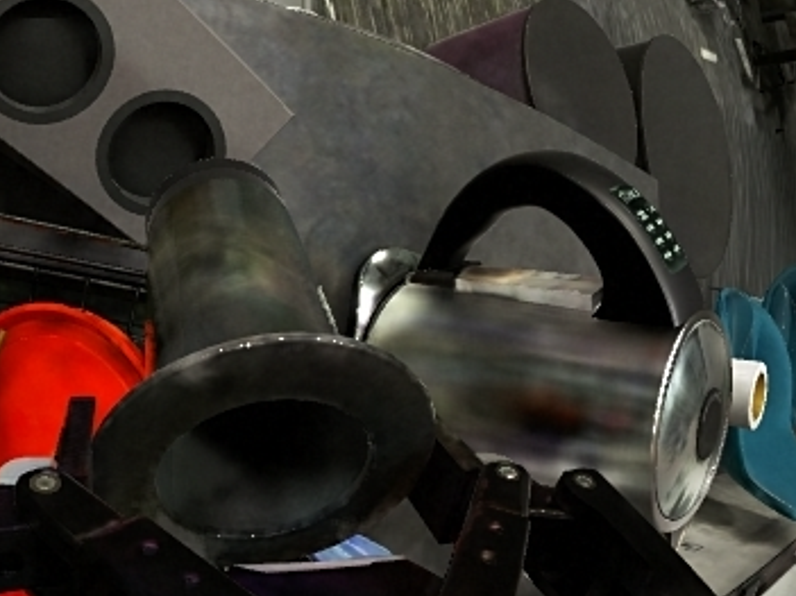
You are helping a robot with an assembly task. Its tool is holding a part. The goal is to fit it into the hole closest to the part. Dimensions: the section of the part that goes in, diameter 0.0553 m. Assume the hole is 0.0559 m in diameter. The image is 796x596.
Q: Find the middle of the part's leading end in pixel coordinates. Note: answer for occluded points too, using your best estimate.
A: x=216, y=222

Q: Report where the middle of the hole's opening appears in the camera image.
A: x=162, y=155

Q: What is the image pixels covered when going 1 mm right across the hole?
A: 1.9

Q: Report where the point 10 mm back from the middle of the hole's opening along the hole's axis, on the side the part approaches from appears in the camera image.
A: x=167, y=160

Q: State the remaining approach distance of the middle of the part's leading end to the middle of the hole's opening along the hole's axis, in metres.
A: Can't tell exactly at this size: probably 0.0660 to 0.0990 m. A closer look would help.

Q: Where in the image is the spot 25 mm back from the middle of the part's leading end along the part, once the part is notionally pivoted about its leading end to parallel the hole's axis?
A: x=237, y=249

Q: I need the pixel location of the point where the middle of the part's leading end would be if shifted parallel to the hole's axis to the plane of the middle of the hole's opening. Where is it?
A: x=164, y=160

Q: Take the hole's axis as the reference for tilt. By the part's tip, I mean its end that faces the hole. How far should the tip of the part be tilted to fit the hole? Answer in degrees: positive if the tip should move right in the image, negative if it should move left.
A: -11°

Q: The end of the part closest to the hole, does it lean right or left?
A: It leans right.

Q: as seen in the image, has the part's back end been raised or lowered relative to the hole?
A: it's been lowered.

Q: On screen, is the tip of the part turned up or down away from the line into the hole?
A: up

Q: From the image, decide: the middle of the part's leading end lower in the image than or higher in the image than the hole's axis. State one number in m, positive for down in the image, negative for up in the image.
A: 0.0031

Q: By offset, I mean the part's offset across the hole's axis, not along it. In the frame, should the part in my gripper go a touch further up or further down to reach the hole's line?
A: up
